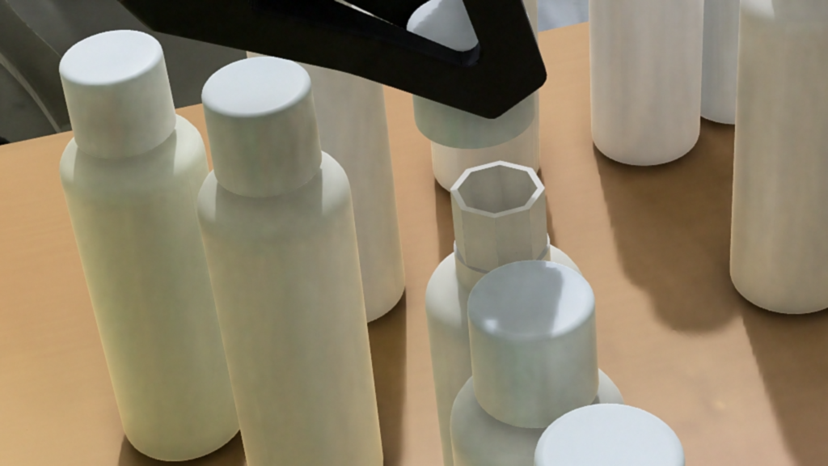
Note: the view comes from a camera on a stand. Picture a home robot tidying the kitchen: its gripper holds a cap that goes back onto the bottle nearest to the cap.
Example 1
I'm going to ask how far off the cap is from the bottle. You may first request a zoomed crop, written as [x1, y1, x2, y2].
[330, 0, 680, 350]
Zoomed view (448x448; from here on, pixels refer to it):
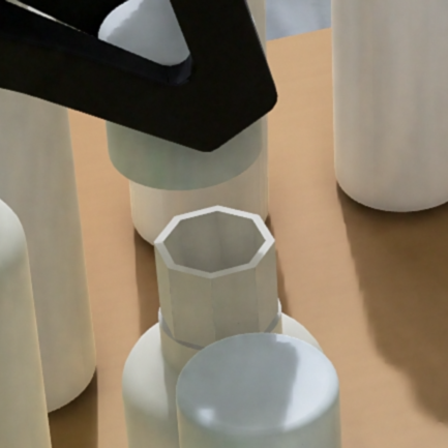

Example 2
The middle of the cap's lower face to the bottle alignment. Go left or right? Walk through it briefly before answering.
Lower end at (185, 147), bottle at (214, 241)
Gap along the axis ≈ 17.1 mm
Pushed straight on, it lands at (192, 231)
Its miss has a component of 20.8 px left
Scale that way ≈ 6.01 px/mm
Offset = 20.8 / 6.01 = 3.5 mm
=> right

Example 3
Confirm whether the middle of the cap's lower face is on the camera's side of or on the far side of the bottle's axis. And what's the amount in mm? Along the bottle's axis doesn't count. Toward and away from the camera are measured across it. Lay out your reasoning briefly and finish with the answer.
Lower end at (185, 147), bottle at (214, 241)
Gap along the axis ≈ 17.1 mm
Pushed straight on, it lands at (192, 231)
Its miss has a component of 11.4 px away from the camera
Scale that way ≈ 3.59 px/mm
Offset = 11.4 / 3.59 = 3.2 mm
=> far side, 3.2 mm

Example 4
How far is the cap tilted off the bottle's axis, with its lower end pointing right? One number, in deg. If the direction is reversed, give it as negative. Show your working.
Lower end at (185, 147)
20 mm back along its center line: (177, 41)
If it were straight, that would be at (176, 41)
The difference has a component of 0.5 px right
At about 6.41 px/mm, that's 0.5 / 6.41 = 0.1 mm
Its top leans asin(0.1 / 20) = 0° that way
=> 0
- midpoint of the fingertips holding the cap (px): (228, 86)
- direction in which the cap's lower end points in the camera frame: [0.09, 0.78, 0.62]
